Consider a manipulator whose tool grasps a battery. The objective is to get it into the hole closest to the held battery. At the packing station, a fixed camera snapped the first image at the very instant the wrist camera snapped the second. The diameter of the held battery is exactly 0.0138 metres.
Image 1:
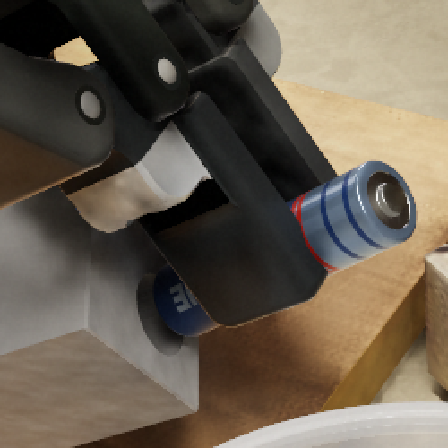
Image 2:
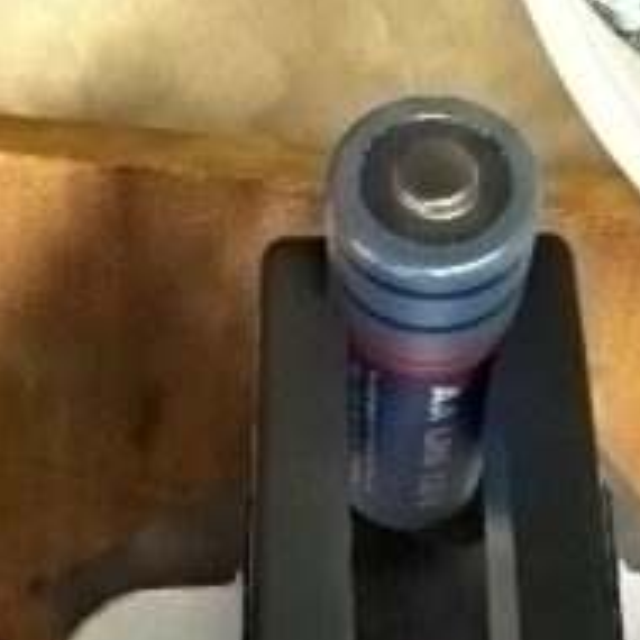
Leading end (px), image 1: (180, 300)
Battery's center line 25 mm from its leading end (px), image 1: (279, 252)
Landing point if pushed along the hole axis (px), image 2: (412, 475)
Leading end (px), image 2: (407, 462)
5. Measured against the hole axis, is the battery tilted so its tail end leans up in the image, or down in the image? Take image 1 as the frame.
Up
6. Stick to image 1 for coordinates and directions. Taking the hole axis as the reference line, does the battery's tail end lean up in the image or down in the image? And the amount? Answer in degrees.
6 deg up
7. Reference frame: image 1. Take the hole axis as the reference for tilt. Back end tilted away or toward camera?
toward
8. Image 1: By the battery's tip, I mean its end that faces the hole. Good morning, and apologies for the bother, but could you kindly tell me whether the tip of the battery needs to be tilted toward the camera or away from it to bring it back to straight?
Toward
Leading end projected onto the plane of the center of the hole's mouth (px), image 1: (169, 304)
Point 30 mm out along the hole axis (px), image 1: (312, 266)
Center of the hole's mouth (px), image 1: (160, 314)
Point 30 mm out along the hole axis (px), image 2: (403, 274)
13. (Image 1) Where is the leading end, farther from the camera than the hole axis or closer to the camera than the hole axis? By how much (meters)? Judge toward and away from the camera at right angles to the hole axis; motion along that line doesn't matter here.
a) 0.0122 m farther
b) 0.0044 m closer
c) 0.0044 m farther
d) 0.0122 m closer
c
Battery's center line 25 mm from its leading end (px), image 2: (419, 347)
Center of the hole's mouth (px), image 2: (458, 478)
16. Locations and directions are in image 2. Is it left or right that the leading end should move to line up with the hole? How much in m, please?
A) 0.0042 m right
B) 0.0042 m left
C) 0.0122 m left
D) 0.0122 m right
A
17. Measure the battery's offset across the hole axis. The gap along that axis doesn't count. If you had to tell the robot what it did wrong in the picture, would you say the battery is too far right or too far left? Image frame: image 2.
I'd say it's too far left.
